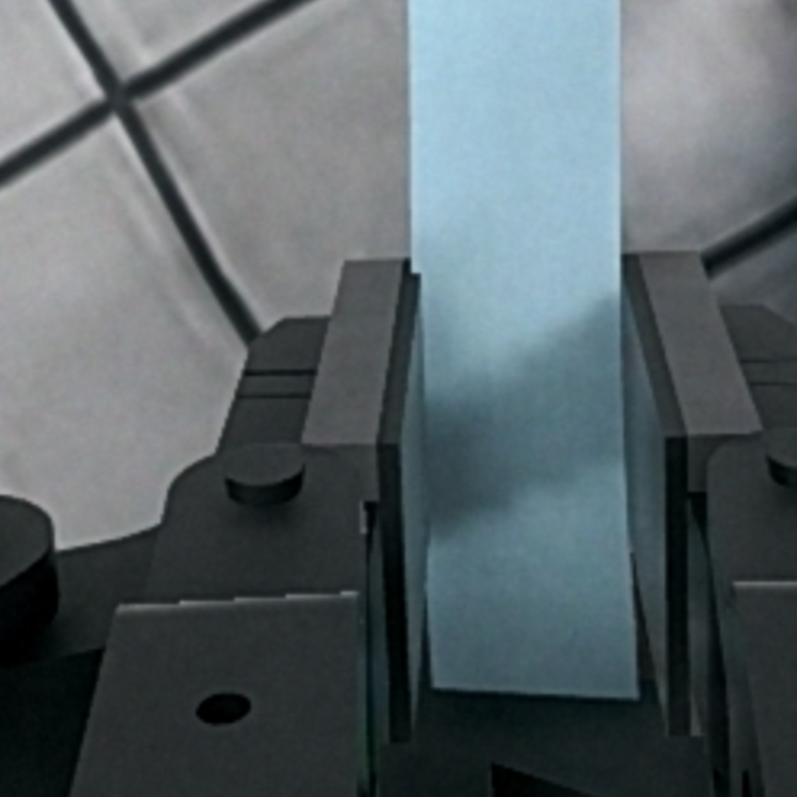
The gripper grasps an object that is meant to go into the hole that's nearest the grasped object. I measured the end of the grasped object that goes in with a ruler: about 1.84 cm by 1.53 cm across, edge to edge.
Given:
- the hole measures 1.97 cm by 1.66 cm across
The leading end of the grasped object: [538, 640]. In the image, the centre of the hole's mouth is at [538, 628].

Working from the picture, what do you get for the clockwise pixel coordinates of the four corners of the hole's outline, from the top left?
[432, 583], [639, 577], [653, 679], [425, 685]
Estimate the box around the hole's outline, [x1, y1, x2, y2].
[425, 577, 653, 685]
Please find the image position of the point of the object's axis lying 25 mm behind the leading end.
[532, 374]
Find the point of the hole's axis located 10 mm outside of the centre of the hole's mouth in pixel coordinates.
[534, 525]
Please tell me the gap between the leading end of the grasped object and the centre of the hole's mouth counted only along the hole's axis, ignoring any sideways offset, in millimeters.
1.4
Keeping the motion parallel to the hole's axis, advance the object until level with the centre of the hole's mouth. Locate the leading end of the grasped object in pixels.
[538, 655]
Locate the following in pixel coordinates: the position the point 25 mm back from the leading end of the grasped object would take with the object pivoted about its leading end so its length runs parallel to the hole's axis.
[527, 372]
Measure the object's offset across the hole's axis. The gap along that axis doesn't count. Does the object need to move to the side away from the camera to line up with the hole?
Yes
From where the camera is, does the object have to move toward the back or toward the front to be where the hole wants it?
back
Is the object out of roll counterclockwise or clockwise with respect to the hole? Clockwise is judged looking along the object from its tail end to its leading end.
Clockwise
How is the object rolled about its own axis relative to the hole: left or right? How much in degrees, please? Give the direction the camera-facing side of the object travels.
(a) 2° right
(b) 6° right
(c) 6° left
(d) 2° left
c
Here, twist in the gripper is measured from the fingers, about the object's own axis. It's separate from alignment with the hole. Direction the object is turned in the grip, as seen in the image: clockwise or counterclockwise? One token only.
clockwise
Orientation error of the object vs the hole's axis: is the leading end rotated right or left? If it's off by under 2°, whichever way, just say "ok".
ok
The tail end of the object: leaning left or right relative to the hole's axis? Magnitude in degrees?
1° right
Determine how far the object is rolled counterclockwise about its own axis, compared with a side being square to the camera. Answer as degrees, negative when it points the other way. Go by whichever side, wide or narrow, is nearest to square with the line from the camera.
-6
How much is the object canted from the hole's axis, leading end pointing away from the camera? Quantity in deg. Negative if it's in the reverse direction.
1
